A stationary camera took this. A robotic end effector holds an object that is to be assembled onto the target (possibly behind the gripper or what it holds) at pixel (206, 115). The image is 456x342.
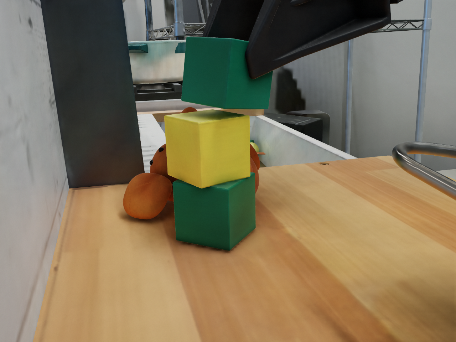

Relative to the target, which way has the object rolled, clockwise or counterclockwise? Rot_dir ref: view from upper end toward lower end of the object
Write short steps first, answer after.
Across its lower end, its midline runs from [203, 101] to [247, 109]
Matched to the target, that would run from [207, 101] to [244, 109]
So it's rolled about 9° counterclockwise
Final answer: Counterclockwise

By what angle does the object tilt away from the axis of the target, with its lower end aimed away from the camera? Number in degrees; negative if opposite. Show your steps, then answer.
If it were straight, the object would be seen about 82° from end-on
It's seen about 86° from end-on
Its upper end leans 86 - 82 = 4° farther from the camera, so its lower end points closer to the camera
Final answer: -4

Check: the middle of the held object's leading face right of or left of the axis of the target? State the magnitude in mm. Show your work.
Lower end at [224, 105], target at [206, 115]
Gap along the axis ≈ 3.9 mm
Pushed straight on, it lands at [225, 114]
Its miss has a component of 18.8 px right
Scale that way ≈ 2.16 px/mm
Offset = 18.8 / 2.16 = 8.7 mm
Final answer: 8.7 mm right

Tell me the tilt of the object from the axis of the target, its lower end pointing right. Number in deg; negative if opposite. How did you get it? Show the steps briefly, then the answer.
Lower end at [224, 105]
20 mm back along its center line: [229, 61]
If it were straight, that would be at [223, 61]
The difference has a component of 5.8 px right
At about 2.2 px/mm, that's 5.8 / 2.2 = 2.6 mm
Its upper end leans asin(2.6 / 20) = 7° that way, so its lower end points left
Final answer: -7

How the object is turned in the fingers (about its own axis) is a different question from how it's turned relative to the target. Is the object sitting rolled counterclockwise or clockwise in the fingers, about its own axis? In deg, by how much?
3° counterclockwise
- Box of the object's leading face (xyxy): [180, 100, 268, 110]
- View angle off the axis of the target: 81°
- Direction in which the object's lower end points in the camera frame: [-0.10, 0.97, 0.21]
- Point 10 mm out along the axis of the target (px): [205, 93]
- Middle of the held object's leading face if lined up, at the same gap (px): [205, 106]
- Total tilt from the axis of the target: 8°
